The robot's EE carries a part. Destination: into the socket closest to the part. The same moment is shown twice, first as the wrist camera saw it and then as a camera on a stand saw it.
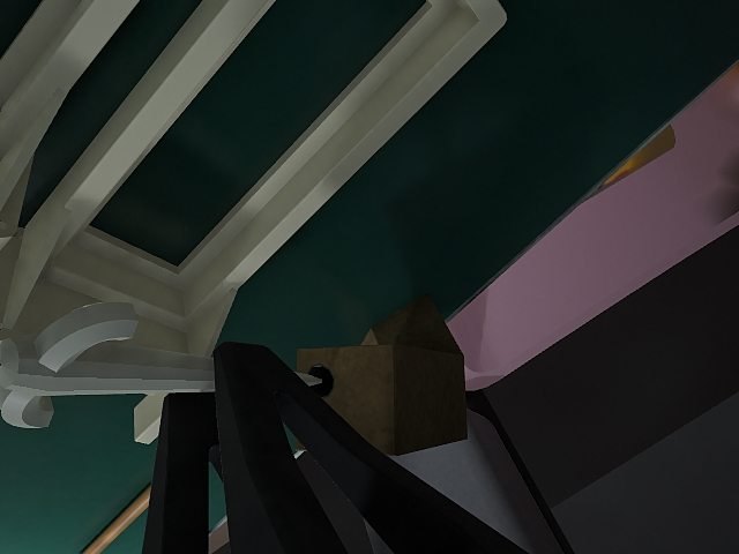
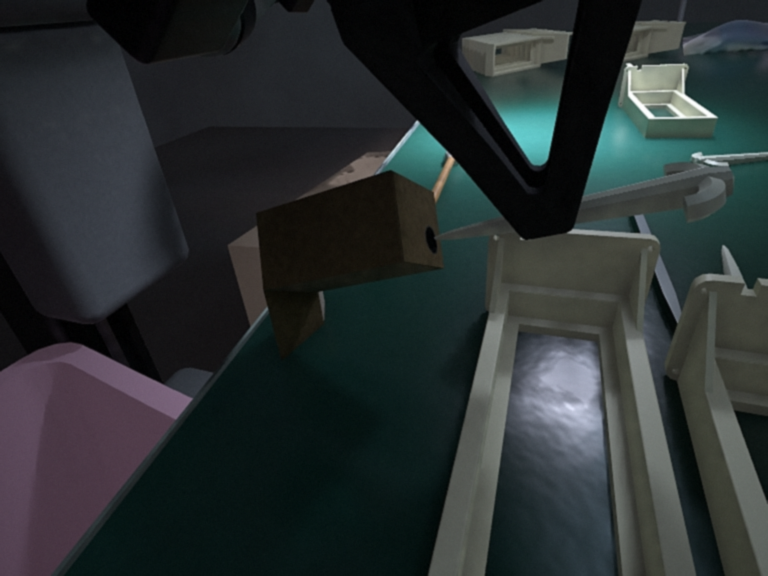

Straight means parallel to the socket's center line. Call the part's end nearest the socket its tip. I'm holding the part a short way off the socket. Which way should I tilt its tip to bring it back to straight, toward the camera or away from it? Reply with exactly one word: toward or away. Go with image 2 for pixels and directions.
away
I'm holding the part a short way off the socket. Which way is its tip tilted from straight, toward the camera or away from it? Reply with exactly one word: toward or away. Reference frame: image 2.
toward
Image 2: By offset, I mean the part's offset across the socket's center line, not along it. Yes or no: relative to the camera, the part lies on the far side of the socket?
No
